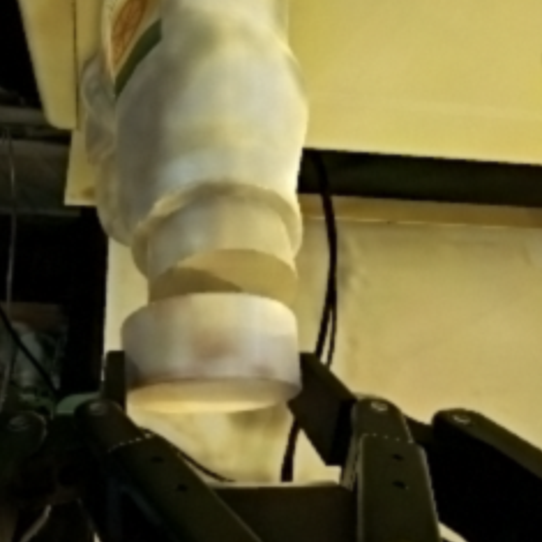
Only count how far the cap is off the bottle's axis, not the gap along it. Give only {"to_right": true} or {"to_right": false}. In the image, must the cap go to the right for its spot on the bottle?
{"to_right": true}
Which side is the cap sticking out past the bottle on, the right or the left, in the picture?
left
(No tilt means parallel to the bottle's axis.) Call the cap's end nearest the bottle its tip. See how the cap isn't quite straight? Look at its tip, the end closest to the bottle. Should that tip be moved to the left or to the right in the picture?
Left
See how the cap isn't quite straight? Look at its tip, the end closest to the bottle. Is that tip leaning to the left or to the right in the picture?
Right
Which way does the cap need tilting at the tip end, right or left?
Left
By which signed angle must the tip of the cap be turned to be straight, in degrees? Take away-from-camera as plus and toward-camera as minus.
+12°
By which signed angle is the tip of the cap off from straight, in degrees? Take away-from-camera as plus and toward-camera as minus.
-12°
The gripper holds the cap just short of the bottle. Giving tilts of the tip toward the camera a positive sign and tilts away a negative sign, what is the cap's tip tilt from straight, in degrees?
+12°
